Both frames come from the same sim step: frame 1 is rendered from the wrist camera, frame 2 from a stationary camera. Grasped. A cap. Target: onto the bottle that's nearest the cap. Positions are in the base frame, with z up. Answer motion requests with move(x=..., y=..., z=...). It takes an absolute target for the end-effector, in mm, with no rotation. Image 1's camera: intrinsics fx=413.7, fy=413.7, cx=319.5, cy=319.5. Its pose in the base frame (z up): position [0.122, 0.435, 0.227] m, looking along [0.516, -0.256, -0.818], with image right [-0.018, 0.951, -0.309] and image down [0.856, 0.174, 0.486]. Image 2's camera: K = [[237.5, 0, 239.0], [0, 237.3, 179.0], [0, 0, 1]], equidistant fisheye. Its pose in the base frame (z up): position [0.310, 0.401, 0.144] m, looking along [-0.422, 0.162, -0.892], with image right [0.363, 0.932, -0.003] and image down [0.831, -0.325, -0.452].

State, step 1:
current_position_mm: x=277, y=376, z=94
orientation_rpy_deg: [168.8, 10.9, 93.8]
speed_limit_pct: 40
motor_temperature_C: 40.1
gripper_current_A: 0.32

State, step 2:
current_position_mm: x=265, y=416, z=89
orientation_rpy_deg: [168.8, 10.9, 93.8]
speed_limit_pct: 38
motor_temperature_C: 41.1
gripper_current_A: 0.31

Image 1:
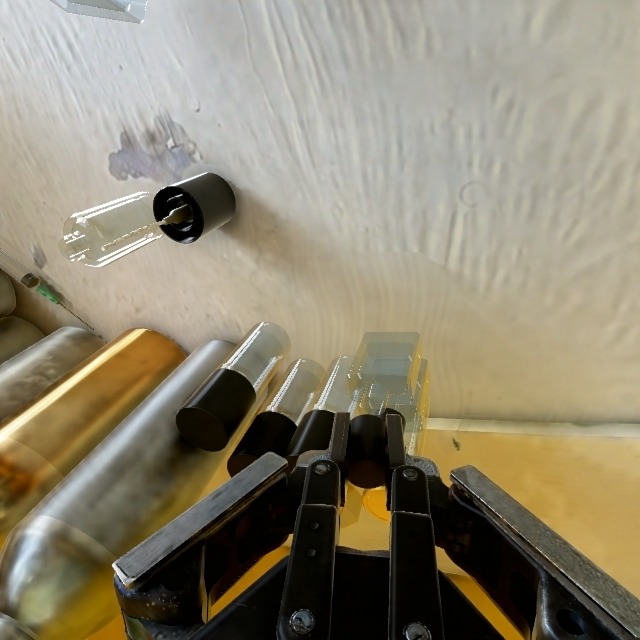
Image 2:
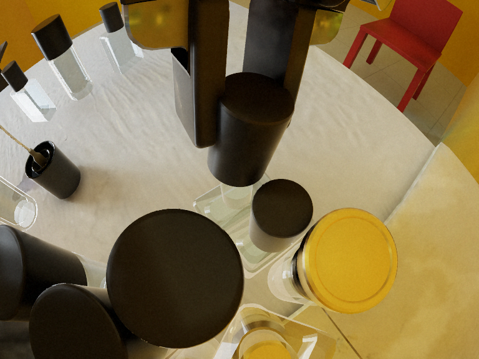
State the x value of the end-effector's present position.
265 mm

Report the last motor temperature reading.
41.1 C

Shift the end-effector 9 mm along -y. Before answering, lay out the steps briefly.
Now at x=265, y=416, z=89
Move by x=0, y=-9, z=0
x: 265 + 0 = 265
y: 416 - 9 = 407
z: 89 + 0 = 89
Answer: move(x=265, y=407, z=89)

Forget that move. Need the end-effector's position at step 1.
x=277, y=376, z=94
